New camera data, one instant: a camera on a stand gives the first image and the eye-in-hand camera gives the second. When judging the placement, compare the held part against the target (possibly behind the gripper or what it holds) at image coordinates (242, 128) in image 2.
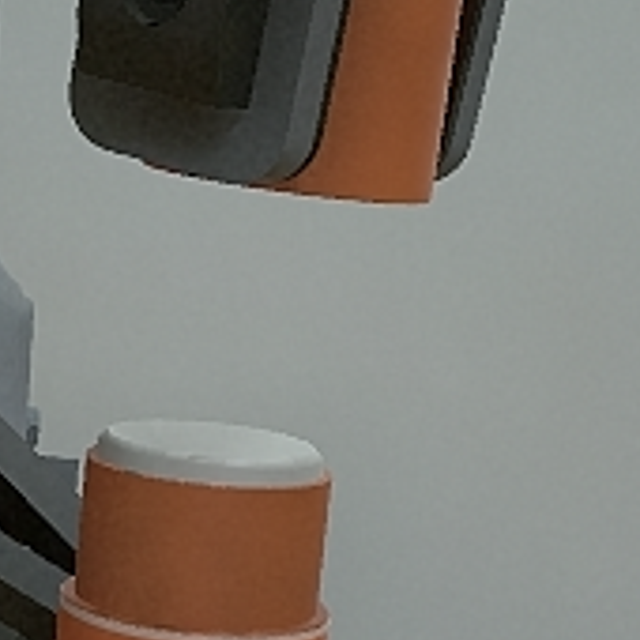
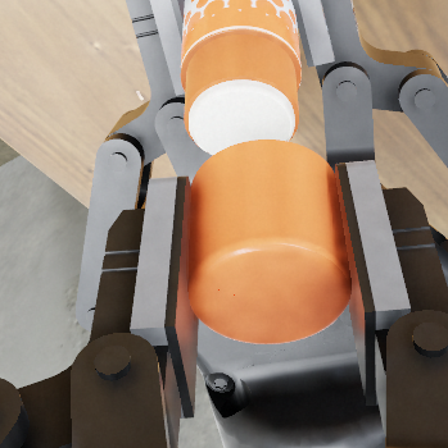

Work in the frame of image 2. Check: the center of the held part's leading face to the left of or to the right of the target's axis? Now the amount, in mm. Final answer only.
3.8 mm right

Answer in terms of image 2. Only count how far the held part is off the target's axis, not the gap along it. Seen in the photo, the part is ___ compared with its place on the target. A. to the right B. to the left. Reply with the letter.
A
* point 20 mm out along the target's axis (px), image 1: (229, 236)

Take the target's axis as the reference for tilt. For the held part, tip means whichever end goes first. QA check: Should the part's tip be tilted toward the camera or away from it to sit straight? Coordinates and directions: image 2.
The tip should be tilted 3° toward the camera.

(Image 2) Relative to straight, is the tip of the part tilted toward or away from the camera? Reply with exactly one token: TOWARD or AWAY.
AWAY
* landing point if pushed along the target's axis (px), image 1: (258, 455)
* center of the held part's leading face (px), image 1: (285, 181)

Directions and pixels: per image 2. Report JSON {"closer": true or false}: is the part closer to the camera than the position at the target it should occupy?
{"closer": true}
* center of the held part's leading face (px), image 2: (264, 193)
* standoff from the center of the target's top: 26.1 mm
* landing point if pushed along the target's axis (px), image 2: (259, 99)
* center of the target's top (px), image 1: (210, 437)

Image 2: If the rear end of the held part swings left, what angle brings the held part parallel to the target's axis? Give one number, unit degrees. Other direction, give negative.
0
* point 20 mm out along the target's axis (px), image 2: (244, 198)

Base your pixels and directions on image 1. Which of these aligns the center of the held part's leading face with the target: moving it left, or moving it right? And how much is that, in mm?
4.8 mm left

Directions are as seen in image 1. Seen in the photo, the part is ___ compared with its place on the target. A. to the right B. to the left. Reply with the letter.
A
